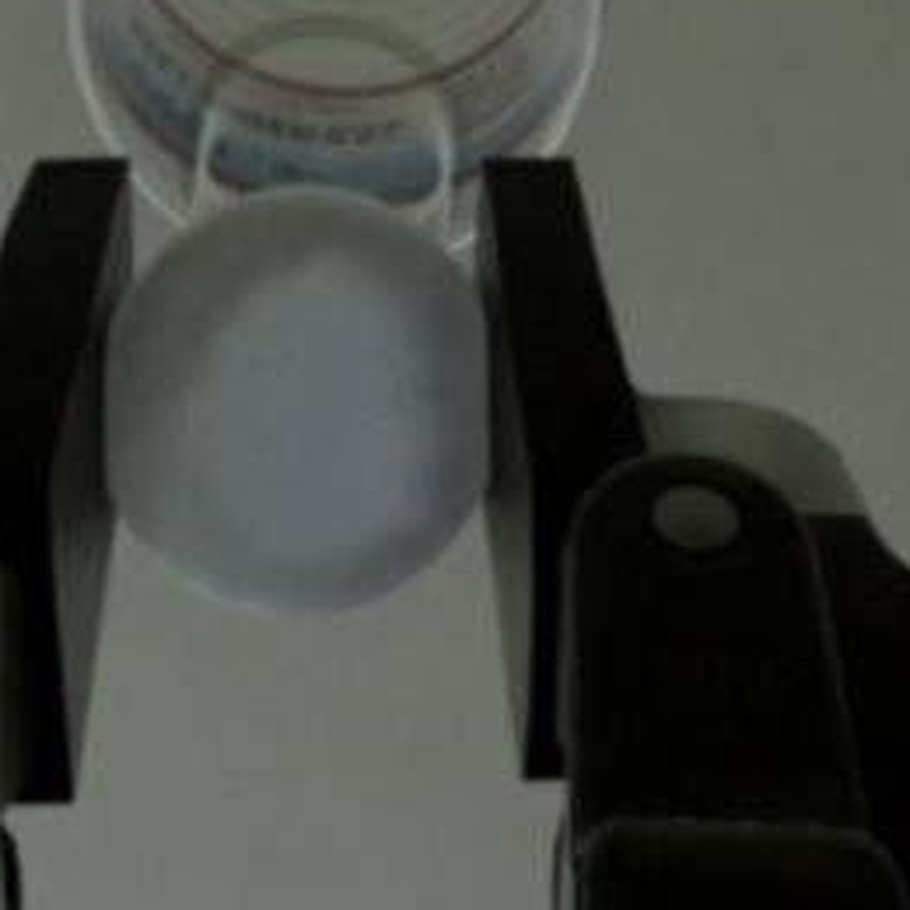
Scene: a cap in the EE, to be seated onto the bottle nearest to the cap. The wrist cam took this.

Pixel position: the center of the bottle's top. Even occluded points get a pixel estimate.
(322, 209)
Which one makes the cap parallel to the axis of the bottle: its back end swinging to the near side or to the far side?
far side
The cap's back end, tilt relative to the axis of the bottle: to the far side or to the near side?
near side
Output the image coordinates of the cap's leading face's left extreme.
(108, 371)
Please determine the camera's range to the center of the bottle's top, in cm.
15.3 cm
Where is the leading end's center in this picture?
(303, 381)
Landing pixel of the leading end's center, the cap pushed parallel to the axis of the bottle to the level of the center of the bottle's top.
(315, 210)
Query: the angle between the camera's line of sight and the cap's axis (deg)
8°
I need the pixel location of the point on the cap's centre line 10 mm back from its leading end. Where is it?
(299, 403)
